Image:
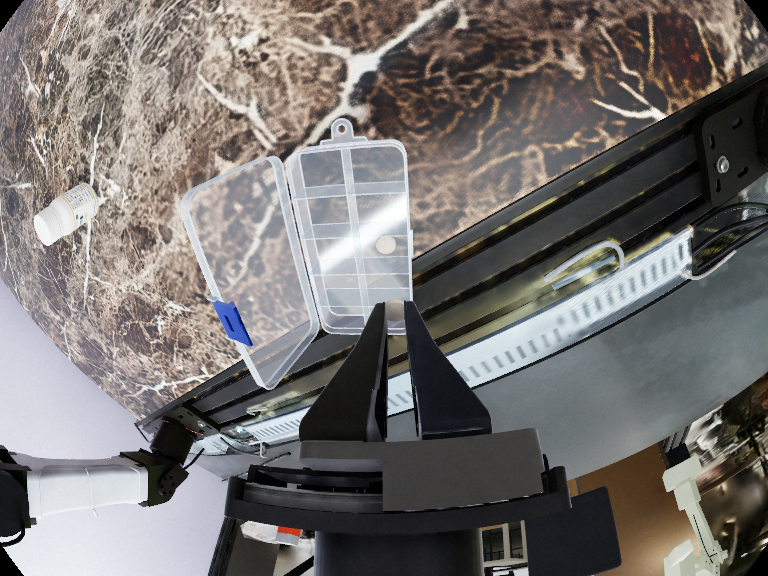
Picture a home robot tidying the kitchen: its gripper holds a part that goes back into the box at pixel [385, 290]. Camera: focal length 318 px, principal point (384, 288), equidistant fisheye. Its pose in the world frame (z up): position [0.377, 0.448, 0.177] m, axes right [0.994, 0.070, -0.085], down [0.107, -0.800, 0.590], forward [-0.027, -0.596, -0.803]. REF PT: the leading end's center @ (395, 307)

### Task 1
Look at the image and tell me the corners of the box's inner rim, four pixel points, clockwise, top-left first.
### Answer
(358, 274), (409, 274), (410, 305), (363, 306)
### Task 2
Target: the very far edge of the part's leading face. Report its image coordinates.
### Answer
(393, 316)
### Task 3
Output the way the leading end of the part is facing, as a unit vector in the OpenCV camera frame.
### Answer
[0.00, -0.59, 0.81]
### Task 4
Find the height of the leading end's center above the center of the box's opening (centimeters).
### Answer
3.64 cm
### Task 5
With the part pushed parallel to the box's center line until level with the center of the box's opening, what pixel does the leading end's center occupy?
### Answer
(398, 267)
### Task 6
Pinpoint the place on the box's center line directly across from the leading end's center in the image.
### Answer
(379, 332)
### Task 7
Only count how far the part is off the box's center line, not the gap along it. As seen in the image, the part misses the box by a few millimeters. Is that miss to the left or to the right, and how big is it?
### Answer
To the right, 6.4 mm
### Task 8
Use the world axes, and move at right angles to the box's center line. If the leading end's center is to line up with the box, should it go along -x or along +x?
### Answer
-x
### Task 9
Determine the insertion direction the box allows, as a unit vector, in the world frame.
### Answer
[0.00, 0.00, -1.00]
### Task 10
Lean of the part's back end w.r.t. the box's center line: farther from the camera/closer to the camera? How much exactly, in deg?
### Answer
closer, 1°
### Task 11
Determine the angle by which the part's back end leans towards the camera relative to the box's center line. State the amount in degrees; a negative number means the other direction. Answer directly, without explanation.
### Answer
1
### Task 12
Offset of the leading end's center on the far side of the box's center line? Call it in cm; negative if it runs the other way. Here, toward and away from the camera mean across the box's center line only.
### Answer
-1.82
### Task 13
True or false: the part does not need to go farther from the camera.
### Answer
False
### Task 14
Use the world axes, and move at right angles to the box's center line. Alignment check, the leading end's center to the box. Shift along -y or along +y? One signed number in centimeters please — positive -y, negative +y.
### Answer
1.81
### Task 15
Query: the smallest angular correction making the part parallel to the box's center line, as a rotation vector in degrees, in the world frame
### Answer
[0, -5, 0]
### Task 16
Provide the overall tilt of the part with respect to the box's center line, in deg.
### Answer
5°
